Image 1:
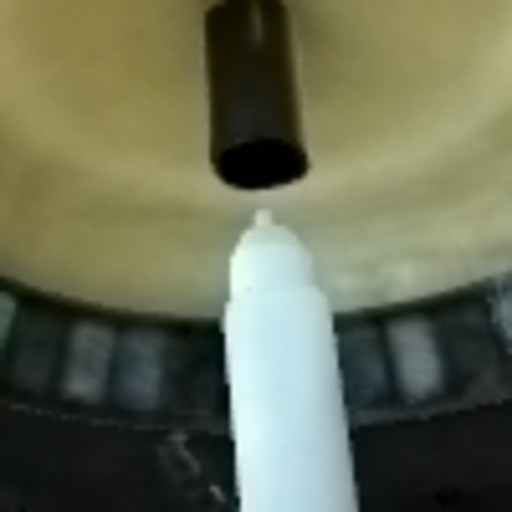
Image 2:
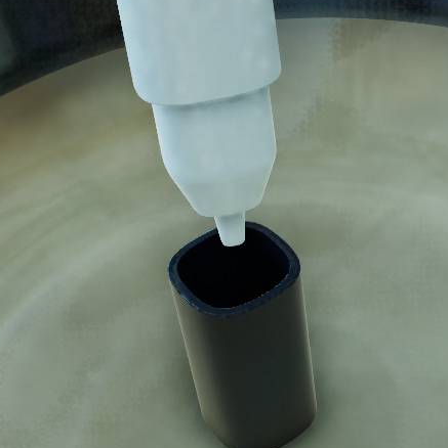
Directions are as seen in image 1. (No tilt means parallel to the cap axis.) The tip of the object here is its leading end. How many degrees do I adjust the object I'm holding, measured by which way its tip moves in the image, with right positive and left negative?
2°

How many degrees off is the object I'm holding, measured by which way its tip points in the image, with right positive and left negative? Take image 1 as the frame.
-2°

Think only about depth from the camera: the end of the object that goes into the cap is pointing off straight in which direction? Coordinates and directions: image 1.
Away from the camera

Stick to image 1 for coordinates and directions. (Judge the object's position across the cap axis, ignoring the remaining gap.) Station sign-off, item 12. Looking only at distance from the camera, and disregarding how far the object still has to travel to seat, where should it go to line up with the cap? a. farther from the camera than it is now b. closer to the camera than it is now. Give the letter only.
b

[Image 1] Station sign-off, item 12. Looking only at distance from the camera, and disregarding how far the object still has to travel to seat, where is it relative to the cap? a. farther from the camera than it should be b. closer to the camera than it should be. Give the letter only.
a

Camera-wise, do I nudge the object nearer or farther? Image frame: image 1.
nearer
